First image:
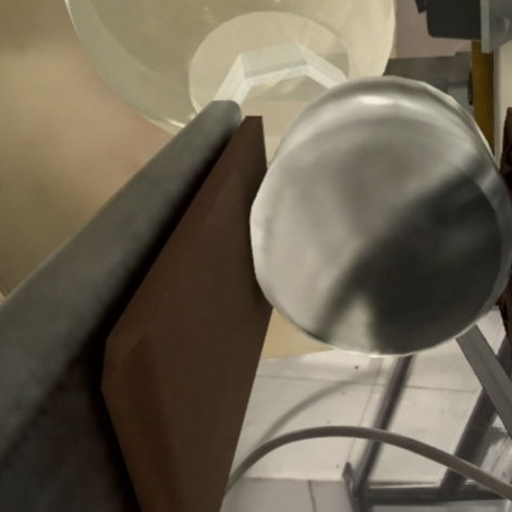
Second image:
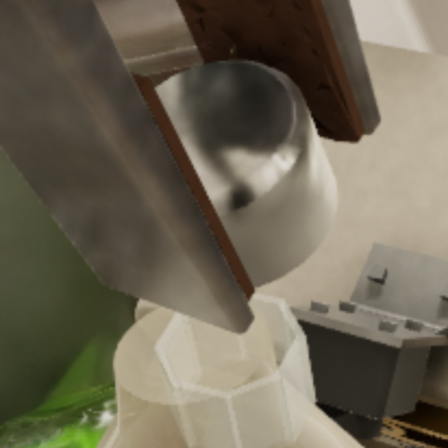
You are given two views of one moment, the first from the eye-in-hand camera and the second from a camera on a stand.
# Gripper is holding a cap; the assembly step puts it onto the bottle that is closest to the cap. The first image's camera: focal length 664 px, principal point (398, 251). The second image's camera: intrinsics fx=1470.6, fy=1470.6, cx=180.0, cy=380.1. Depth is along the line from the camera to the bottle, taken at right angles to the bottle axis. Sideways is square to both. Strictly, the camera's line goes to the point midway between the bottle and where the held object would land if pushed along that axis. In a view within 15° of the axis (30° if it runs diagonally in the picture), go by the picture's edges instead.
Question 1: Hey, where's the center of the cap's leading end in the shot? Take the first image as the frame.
(383, 186)

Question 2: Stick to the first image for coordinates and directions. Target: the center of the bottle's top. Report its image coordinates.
(295, 143)

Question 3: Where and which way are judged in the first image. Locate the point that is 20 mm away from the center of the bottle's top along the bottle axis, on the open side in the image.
(314, 194)

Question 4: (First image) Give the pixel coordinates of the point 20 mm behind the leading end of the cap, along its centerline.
(383, 257)

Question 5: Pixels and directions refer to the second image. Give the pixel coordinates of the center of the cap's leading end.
(244, 212)

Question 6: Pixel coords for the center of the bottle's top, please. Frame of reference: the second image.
(229, 340)

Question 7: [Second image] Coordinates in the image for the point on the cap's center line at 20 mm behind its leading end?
(204, 129)

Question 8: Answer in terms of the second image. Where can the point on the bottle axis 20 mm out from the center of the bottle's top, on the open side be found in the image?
(210, 249)

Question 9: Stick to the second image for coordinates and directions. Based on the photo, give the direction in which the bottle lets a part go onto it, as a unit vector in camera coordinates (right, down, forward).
[0.17, 0.67, 0.72]

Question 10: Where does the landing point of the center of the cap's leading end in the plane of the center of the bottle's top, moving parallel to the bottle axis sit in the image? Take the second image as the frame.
(261, 303)

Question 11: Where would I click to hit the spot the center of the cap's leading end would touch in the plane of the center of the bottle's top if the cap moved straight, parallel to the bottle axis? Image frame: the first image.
(354, 137)

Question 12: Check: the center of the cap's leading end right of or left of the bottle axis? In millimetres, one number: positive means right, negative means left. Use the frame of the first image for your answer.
8.8

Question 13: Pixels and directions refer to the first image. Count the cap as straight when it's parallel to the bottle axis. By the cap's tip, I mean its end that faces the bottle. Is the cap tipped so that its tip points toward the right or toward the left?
Its tip points toward the right.

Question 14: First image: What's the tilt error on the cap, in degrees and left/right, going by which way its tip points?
12.2° right

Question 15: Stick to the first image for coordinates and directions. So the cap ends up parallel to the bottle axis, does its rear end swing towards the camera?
no
